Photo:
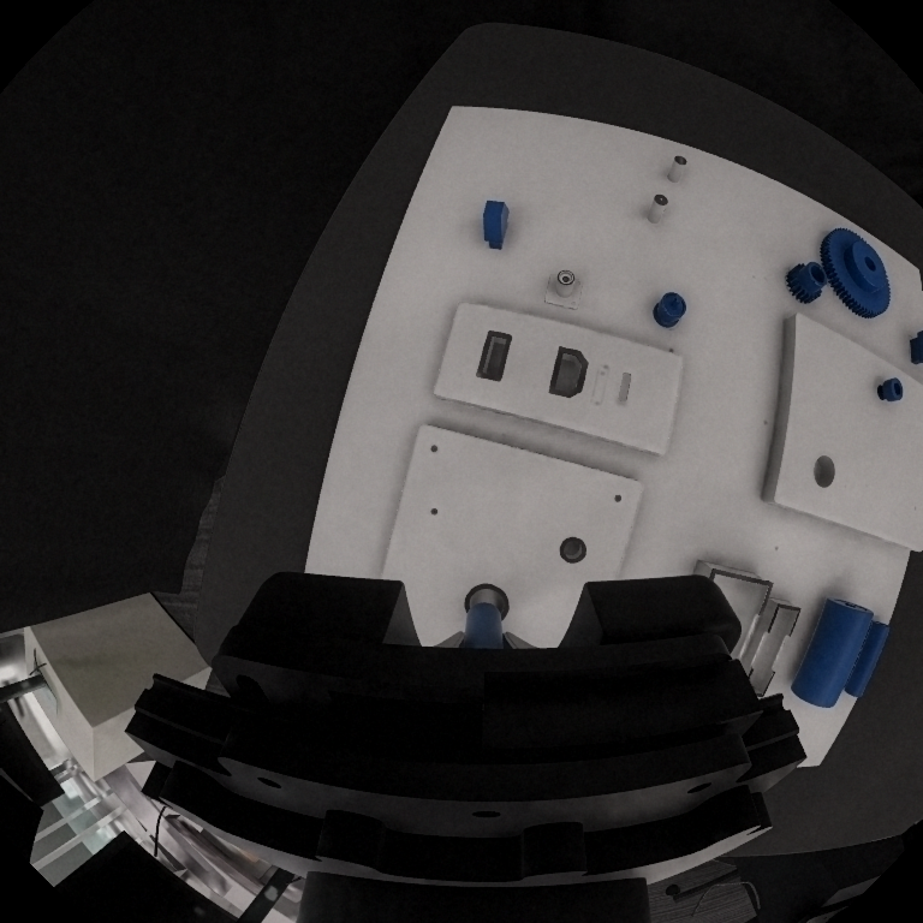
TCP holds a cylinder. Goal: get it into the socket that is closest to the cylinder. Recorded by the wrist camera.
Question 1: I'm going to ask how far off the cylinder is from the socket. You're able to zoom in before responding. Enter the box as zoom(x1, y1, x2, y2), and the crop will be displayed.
zoom(420, 540, 550, 670)
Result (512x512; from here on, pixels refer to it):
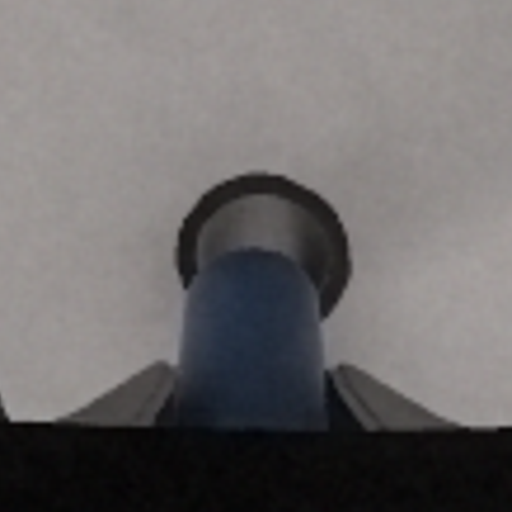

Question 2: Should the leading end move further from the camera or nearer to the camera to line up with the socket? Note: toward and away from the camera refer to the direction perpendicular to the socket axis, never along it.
nearer

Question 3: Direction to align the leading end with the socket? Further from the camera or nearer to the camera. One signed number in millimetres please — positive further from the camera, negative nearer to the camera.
-3

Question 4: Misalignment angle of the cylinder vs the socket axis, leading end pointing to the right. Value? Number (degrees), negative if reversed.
-7

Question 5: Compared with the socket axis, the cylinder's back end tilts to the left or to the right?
right
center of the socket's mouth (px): [263, 259]
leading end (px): [251, 309]
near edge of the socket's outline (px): [285, 197]
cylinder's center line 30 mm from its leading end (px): [251, 416]
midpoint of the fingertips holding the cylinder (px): [245, 396]
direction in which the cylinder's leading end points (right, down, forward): [0.05, 0.01, 1.00]
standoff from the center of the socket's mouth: 9 mm
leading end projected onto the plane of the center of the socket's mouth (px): [259, 285]
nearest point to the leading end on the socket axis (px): [255, 282]
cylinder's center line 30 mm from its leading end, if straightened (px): [215, 409]
